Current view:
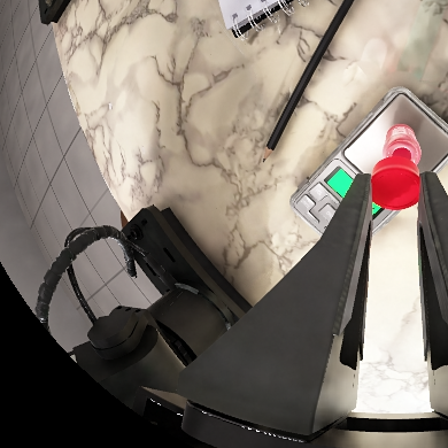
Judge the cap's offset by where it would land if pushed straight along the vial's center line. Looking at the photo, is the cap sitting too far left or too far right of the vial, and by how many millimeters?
Too far left, 3 mm
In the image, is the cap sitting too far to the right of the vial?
No
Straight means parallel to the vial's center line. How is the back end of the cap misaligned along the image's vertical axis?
Tilted down
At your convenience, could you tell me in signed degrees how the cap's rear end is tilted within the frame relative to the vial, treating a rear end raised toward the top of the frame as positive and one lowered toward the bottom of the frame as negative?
-22.9°
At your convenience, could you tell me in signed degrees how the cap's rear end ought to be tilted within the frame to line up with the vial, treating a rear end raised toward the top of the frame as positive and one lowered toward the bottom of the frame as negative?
+22.9°
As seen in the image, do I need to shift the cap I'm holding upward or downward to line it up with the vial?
downward
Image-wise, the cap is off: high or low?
High
